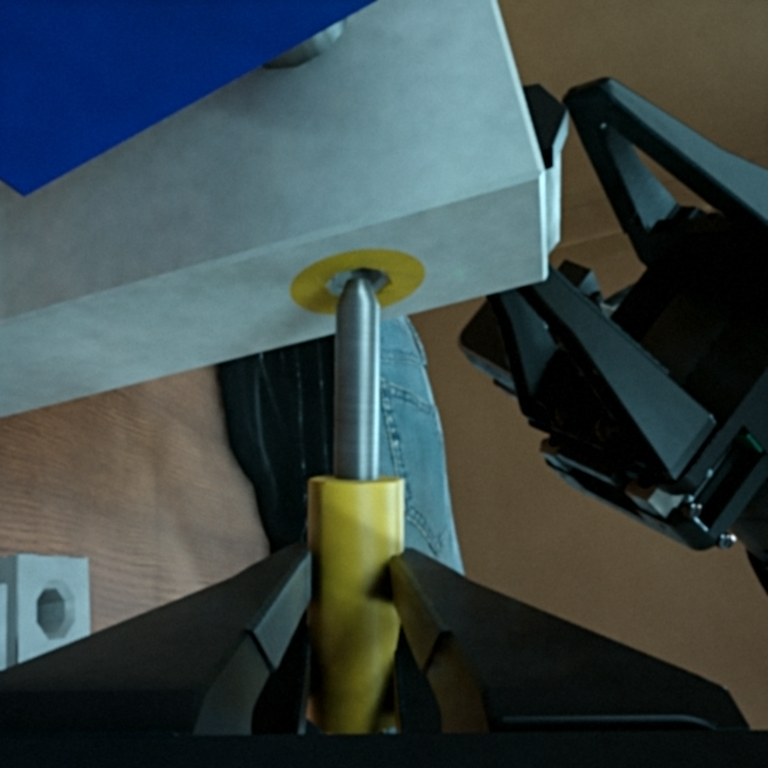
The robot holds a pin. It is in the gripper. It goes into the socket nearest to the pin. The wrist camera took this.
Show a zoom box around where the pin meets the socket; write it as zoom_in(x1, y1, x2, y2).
zoom_in(190, 210, 420, 440)
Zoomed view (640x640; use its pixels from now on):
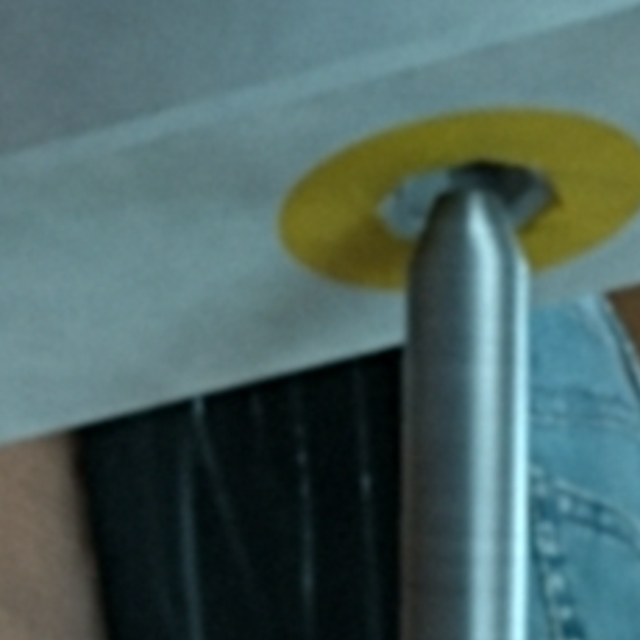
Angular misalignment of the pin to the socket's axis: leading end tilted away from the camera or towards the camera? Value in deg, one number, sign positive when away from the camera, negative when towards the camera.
-15
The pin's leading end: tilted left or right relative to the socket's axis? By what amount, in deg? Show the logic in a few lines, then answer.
Leading end at [466, 193]
20 mm back along its center line: [464, 497]
If it were straight, that would be at [516, 478]
The difference has a component of 55.0 px left
At about 15.66 px/mm, that's 55.0 / 15.66 = 3.5 mm
Its tail end leans asin(3.5 / 20) = 10° that way, so its leading end points right
Final answer: right, 10°
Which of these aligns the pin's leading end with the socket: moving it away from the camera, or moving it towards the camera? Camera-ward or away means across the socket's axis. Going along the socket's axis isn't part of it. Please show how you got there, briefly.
Leading end at [466, 193], socket at [467, 206]
Gap along the axis ≈ 1.3 mm
Pushed straight in, it lands at [463, 175]
Its miss has a component of 31.3 px towards the camera
Scale that way ≈ 6.8 px/mm
Offset = 31.3 / 6.8 = 4.6 mm
Final answer: away
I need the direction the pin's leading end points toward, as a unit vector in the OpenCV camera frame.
[0.00, -1.00, 0.05]
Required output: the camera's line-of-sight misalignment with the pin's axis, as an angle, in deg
79°
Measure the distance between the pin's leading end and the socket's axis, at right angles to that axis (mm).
4.6 mm
